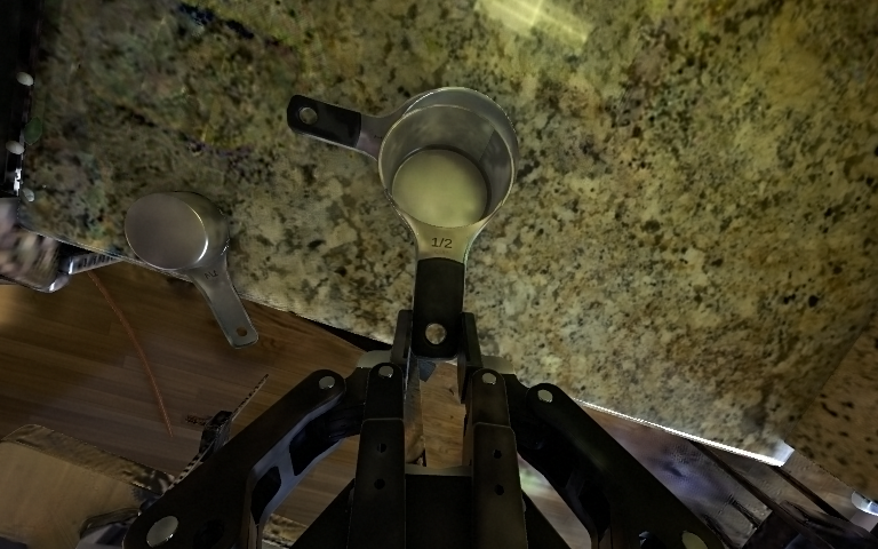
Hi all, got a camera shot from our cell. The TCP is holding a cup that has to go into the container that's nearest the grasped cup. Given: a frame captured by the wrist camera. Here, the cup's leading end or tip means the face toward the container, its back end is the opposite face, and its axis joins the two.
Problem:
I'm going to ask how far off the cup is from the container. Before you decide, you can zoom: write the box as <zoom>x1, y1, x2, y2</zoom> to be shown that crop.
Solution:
<zoom>300, 0, 630, 330</zoom>
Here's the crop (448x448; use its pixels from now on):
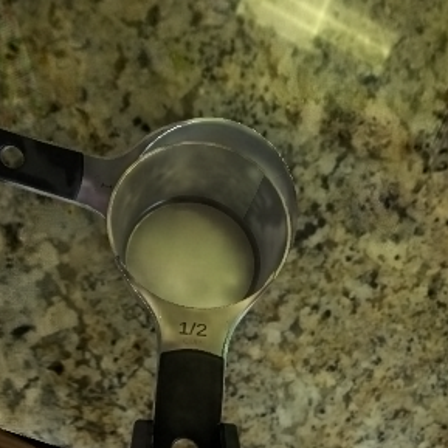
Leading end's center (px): (191, 261)
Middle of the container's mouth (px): (210, 217)
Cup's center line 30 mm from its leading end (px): (199, 229)
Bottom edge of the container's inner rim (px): (209, 305)
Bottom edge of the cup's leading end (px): (194, 328)
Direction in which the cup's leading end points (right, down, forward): [-0.10, 0.19, 0.98]
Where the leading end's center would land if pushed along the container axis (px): (188, 261)
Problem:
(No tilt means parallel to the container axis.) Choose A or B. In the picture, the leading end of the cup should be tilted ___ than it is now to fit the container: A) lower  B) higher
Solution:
B
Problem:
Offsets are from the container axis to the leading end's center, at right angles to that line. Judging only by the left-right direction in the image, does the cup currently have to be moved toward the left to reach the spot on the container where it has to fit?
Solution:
No
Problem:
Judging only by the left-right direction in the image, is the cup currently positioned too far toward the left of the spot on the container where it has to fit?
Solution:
Yes
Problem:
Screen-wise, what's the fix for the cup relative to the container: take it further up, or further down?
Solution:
Take it further up on the screen.
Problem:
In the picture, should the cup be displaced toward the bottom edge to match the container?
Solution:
No
